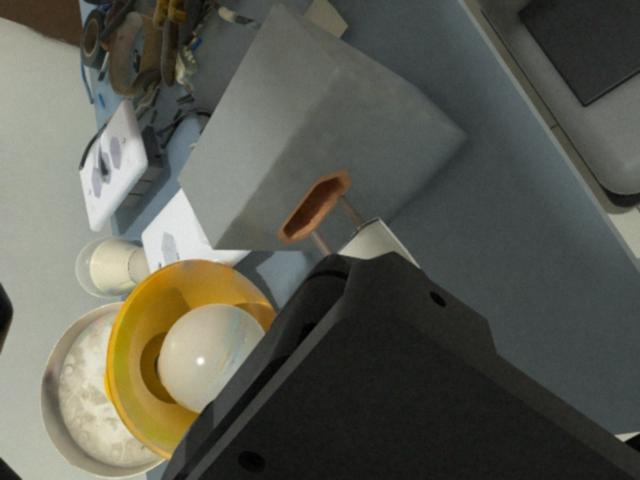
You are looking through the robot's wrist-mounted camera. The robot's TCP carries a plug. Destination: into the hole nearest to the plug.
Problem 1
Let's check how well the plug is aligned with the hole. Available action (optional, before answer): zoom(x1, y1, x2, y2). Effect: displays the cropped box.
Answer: zoom(240, 90, 420, 270)
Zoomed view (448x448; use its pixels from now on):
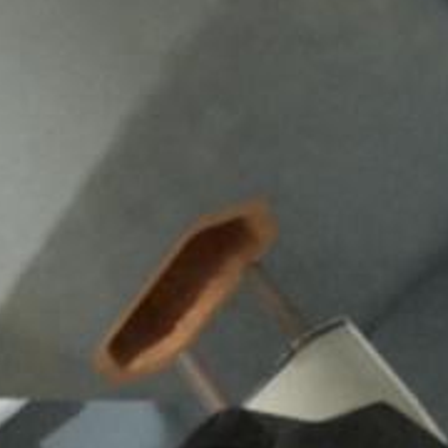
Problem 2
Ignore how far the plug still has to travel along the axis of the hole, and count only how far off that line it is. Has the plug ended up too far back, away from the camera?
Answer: No
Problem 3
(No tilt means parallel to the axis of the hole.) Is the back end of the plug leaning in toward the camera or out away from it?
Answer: away
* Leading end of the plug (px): (212, 309)
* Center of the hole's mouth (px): (183, 297)
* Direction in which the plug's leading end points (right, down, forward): [-0.54, -0.72, 0.44]
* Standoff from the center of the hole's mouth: 9 mm
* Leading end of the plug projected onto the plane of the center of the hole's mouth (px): (187, 274)
